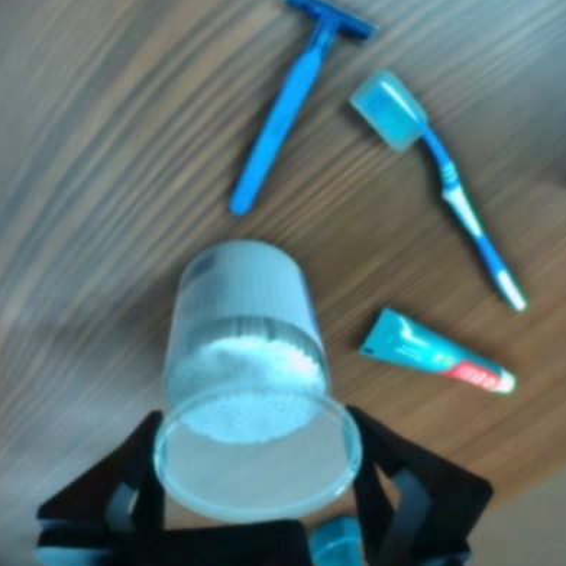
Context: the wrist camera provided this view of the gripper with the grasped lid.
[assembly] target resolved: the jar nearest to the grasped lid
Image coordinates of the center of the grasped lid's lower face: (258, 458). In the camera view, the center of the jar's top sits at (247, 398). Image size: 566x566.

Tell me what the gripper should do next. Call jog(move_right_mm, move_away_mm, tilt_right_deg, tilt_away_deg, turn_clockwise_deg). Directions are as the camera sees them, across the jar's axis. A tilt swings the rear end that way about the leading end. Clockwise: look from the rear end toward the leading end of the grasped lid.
jog(-2.9, -0.2, 1, 6, 0)
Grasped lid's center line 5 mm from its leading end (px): (258, 468)
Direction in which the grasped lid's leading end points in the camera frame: [-0.07, -0.54, 0.84]
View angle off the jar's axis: 48 deg
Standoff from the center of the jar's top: 32.1 mm
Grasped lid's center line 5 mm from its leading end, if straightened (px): (258, 469)
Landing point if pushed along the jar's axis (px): (253, 398)
